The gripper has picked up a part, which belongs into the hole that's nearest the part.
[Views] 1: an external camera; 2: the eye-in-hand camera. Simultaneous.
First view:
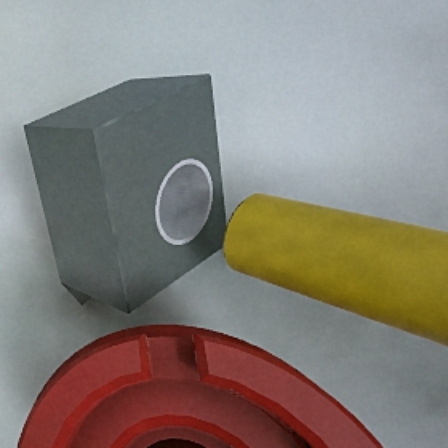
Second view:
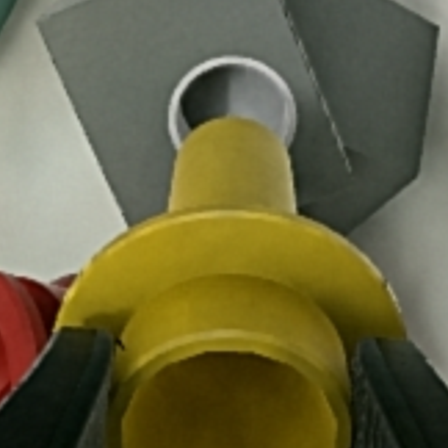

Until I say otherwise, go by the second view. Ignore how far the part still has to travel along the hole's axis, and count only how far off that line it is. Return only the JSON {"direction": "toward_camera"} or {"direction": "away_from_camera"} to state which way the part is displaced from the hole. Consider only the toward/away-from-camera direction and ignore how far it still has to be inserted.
{"direction": "away_from_camera"}

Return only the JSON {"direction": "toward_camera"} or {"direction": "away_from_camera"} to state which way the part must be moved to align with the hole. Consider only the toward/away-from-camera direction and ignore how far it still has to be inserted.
{"direction": "toward_camera"}

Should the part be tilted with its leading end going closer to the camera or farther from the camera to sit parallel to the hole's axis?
farther

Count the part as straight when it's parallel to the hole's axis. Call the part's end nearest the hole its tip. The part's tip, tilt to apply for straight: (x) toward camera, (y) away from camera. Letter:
y
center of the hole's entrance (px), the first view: (185, 202)
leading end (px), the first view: (247, 231)
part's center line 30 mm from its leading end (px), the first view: (408, 277)
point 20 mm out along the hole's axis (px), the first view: (262, 216)
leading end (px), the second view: (232, 169)
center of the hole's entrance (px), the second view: (232, 119)
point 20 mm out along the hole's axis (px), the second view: (232, 150)
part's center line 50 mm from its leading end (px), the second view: (230, 312)
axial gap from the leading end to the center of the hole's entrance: 0.017 m
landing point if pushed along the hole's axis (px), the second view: (233, 141)
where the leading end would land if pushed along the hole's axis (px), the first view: (183, 217)

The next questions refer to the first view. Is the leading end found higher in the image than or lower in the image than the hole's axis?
lower

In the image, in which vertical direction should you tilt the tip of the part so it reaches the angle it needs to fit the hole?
Down

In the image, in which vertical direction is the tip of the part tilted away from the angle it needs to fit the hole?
Up
